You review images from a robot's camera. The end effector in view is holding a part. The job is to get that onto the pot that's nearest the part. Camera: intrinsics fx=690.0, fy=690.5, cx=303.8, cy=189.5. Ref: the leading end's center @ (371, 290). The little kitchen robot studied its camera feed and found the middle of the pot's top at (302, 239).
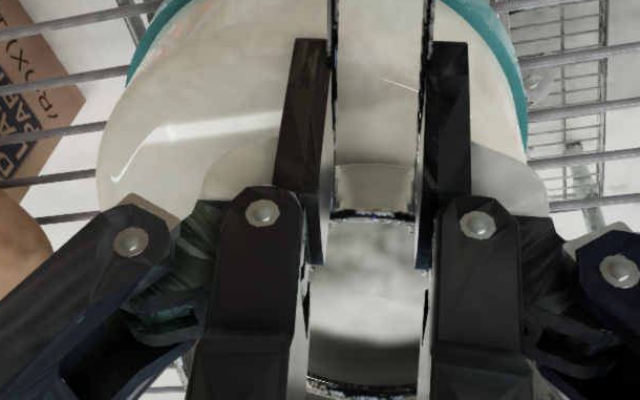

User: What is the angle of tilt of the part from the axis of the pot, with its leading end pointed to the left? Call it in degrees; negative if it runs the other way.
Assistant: +0.6
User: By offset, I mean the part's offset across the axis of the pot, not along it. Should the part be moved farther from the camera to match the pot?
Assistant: No
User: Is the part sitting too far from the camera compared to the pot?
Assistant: Yes
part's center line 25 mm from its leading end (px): (368, 362)
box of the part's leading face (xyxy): [217, 160, 534, 391]
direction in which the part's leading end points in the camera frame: [0.11, -0.59, 0.80]
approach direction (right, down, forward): [0.12, -0.64, 0.75]
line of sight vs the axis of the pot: 45.1°
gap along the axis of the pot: 3.6 mm
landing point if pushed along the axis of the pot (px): (371, 281)
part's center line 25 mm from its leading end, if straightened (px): (366, 366)
